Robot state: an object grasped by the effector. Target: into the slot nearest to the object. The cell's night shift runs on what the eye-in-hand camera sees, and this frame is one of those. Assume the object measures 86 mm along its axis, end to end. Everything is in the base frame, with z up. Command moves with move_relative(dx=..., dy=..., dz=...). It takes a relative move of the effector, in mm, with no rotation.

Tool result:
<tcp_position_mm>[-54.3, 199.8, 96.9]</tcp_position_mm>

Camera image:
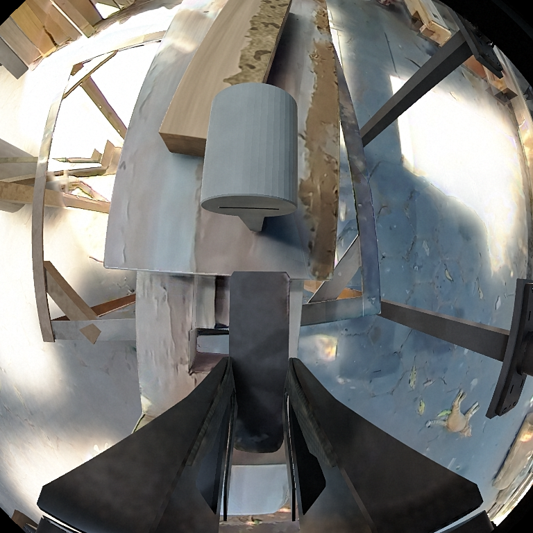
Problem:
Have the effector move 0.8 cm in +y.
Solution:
move_relative(dx=0.0, dy=8.0, dz=0.0)
